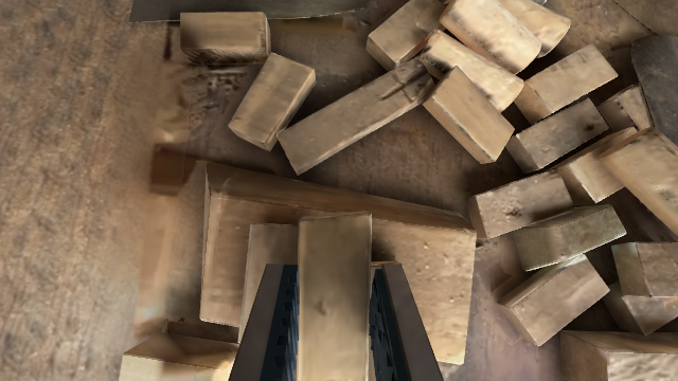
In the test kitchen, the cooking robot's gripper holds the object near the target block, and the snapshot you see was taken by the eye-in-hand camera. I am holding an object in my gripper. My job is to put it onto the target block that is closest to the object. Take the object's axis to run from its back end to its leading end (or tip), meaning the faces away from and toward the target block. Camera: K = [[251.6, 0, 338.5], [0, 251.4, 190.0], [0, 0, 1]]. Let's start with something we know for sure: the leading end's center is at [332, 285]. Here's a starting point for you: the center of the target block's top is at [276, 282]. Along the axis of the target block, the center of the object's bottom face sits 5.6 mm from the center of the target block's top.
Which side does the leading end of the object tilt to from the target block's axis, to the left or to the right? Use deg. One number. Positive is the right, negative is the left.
-1

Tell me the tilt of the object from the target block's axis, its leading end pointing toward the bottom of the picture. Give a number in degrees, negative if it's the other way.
-9

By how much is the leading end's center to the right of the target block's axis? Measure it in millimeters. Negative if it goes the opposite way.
+21.2

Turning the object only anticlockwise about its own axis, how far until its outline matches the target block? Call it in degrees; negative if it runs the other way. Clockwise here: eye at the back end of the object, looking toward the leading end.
-2

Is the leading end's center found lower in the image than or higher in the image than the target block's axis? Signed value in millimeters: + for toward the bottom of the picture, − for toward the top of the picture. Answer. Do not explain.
0.0
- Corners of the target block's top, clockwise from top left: [249, 221], [313, 224], [305, 348], [236, 345]
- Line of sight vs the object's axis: 20°
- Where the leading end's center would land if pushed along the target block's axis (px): [332, 282]
